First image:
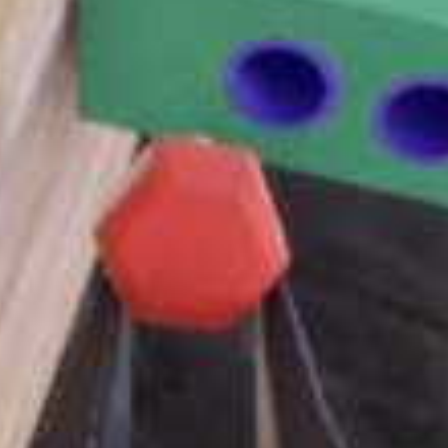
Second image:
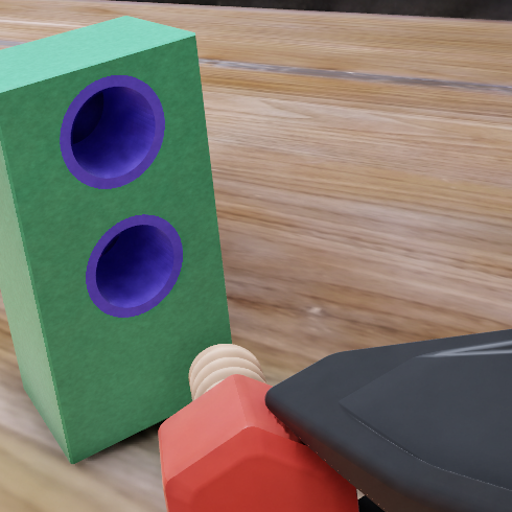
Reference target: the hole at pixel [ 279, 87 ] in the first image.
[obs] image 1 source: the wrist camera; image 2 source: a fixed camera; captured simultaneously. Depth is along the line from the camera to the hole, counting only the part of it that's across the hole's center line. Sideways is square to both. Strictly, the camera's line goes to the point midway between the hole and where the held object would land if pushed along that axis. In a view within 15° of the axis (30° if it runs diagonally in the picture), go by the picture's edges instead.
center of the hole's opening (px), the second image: [135, 266]
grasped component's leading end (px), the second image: [224, 374]
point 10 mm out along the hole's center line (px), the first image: [271, 123]
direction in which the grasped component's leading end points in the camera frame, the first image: [-0.08, -0.39, 0.92]
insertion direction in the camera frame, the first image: [0.16, -0.72, 0.67]
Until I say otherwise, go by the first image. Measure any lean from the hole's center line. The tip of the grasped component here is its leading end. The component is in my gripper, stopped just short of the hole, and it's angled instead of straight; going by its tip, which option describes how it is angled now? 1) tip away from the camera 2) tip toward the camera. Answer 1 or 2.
1
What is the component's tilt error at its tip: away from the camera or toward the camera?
The tip is off by 27.1° away from the camera.
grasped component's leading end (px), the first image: [189, 168]
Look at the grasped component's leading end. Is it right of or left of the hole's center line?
left
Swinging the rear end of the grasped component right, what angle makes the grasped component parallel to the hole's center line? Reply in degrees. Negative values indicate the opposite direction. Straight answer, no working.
-7.4
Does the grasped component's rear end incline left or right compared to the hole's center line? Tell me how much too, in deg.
right, 7.4°
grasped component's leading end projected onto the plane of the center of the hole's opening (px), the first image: [215, 85]
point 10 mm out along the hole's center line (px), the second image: [163, 290]
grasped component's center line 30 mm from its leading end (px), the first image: [191, 240]
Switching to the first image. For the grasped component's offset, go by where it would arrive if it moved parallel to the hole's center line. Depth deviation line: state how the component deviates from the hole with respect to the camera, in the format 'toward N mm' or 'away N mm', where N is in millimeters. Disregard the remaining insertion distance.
away 3.7 mm
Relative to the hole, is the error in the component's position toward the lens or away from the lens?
Away from the lens
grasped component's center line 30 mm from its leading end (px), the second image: [258, 499]
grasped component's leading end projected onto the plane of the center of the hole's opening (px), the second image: [157, 311]
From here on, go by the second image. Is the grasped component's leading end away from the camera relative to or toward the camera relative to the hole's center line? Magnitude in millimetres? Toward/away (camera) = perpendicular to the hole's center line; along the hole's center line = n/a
away, 11.1 mm
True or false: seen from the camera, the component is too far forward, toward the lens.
False
